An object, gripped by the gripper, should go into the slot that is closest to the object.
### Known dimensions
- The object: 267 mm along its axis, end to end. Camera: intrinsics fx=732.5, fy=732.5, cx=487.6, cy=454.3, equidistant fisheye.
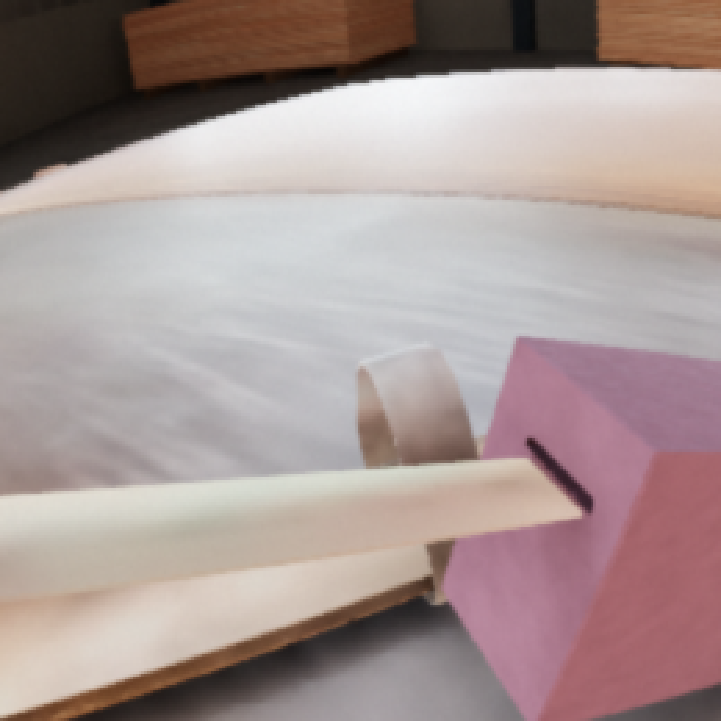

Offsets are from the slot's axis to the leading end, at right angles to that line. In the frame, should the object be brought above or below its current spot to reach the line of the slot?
Above
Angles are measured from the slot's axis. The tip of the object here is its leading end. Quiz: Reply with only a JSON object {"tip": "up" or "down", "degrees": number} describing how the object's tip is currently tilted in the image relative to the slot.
{"tip": "up", "degrees": 5}
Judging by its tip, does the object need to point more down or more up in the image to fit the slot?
down
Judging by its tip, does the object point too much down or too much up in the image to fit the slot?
up
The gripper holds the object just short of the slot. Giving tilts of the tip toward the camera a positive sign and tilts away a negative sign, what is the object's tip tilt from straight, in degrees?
+3°
